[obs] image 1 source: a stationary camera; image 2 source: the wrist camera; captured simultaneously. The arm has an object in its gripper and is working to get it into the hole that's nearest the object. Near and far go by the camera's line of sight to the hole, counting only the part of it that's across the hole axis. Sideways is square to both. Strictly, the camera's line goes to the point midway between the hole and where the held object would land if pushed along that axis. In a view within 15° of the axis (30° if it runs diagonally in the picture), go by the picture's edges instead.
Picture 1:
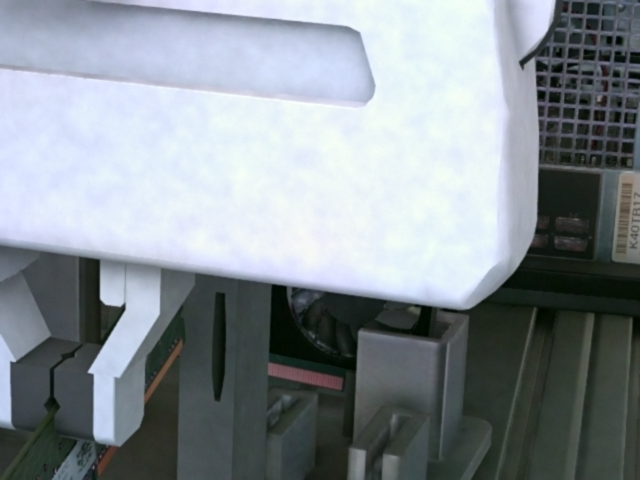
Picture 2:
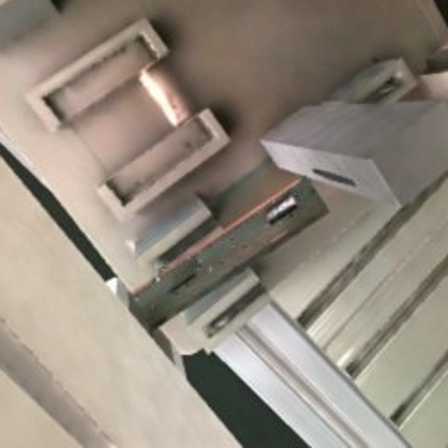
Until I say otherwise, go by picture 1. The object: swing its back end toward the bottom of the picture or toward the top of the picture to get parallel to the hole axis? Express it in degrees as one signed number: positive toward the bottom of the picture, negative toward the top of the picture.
-14
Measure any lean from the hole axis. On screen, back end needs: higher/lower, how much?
Higher, 14°
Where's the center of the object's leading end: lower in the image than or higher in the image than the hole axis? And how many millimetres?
18.8 mm higher
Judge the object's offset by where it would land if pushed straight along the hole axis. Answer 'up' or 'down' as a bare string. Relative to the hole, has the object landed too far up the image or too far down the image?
up
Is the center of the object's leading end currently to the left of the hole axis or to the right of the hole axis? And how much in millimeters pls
6.0 mm left
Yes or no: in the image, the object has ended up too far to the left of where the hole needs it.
Yes
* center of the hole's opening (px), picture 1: [218, 347]
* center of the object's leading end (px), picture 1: [179, 292]
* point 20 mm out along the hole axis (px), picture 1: [190, 372]
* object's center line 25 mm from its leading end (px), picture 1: [143, 344]
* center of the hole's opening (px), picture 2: [331, 176]
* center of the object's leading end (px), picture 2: [316, 190]
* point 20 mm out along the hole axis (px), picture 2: [286, 212]
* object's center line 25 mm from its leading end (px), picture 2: [246, 237]
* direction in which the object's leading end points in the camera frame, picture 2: [0.82, -0.57, -0.07]
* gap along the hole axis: 12.0 mm
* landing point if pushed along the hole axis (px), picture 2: [347, 166]
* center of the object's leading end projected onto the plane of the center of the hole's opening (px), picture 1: [197, 279]
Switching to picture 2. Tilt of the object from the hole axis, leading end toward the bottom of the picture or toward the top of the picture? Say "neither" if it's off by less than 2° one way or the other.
down
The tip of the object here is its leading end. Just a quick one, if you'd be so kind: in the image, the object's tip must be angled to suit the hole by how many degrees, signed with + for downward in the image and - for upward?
-4°
